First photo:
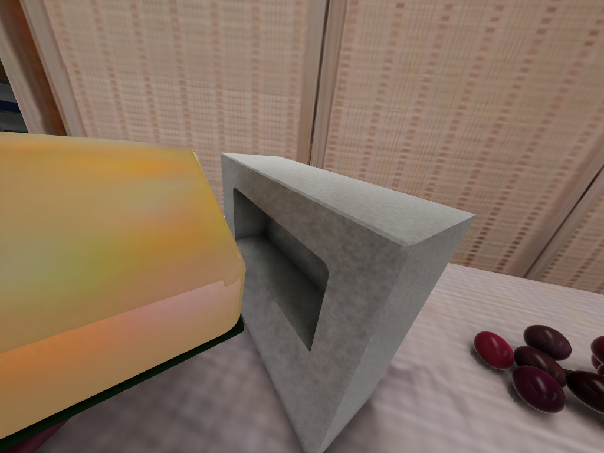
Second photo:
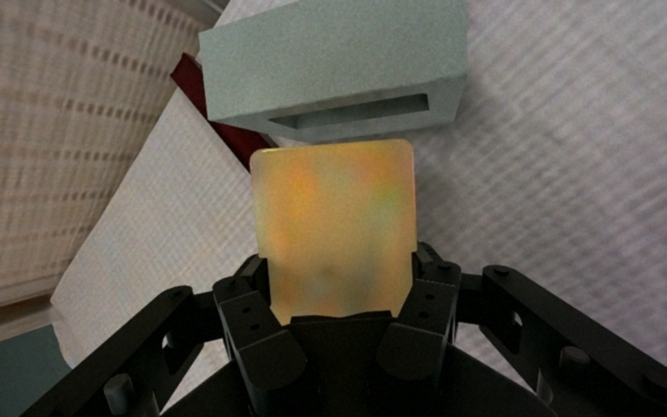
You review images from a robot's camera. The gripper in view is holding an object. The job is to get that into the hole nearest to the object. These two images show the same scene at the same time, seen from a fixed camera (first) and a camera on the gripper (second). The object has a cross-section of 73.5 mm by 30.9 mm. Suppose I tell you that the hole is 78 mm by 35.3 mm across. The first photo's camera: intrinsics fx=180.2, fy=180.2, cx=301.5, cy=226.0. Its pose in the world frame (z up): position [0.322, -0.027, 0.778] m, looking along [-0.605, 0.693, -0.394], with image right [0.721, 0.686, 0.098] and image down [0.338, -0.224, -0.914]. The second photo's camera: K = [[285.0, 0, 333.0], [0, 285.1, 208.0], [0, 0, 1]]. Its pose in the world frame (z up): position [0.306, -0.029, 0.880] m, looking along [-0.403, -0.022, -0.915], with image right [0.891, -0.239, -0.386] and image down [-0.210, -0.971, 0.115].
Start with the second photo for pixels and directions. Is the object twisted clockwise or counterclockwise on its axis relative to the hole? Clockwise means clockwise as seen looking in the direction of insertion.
Clockwise
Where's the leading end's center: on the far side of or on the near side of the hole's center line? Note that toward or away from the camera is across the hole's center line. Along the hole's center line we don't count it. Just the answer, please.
Near side
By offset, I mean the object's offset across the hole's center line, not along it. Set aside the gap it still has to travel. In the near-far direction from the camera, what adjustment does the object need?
Move it farther from the camera.
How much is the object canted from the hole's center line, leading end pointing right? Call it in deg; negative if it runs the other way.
0
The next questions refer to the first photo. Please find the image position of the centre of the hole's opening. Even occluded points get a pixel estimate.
(261, 248)
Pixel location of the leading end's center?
(214, 222)
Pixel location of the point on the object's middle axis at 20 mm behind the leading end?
(147, 232)
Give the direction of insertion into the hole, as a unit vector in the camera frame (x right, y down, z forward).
[0.81, -0.16, 0.57]
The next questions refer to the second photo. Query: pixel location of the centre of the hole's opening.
(348, 114)
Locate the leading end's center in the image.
(331, 146)
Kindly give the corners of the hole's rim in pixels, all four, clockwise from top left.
(264, 119), (426, 92), (429, 110), (297, 129)
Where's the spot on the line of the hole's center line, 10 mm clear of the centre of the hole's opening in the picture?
(349, 134)
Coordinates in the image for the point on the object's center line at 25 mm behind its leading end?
(334, 197)
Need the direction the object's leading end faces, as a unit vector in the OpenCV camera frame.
[-0.07, -0.99, -0.11]
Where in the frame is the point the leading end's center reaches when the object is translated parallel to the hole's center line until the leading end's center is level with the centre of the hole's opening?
(328, 111)
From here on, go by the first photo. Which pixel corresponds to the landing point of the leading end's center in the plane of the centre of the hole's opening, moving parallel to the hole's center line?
(256, 216)
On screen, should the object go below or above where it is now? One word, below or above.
below
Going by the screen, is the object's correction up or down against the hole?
The correction is down on the screen.
